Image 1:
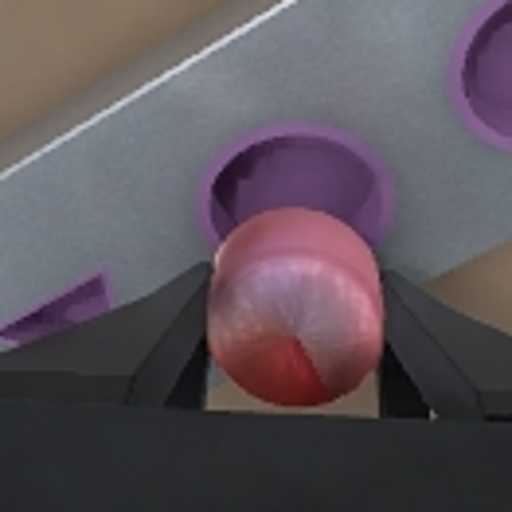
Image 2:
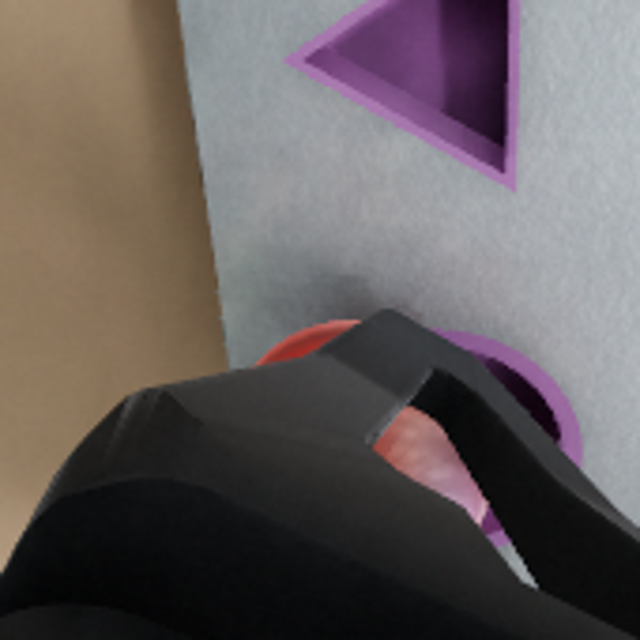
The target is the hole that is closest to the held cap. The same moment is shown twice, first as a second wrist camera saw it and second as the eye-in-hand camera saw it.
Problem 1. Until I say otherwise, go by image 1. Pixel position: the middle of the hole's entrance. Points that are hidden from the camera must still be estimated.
(296,207)
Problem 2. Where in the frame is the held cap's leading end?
(295,285)
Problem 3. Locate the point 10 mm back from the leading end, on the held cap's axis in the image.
(294,313)
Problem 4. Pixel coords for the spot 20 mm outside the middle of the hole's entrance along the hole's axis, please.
(303,280)
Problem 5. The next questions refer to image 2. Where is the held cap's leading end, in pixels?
(355,421)
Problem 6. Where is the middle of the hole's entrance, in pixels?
(443,447)
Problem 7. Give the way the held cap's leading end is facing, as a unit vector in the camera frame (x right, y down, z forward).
[0.00, -0.53, 0.85]
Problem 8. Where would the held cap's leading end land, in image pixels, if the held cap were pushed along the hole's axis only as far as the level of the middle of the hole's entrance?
(366,396)
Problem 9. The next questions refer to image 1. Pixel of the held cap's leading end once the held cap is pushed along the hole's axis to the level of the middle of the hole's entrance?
(293,260)
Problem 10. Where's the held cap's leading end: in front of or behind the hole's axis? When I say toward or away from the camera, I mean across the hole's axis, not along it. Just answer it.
Behind
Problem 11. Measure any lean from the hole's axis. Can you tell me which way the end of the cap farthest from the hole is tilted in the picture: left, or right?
Left
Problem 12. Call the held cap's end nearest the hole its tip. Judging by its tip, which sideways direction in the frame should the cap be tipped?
Left
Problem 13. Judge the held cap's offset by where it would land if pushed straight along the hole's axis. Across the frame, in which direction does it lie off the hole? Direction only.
left
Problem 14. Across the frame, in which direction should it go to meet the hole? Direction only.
right
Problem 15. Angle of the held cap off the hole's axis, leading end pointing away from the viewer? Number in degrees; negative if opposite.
13.4
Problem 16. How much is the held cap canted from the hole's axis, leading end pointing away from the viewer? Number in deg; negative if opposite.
13.4
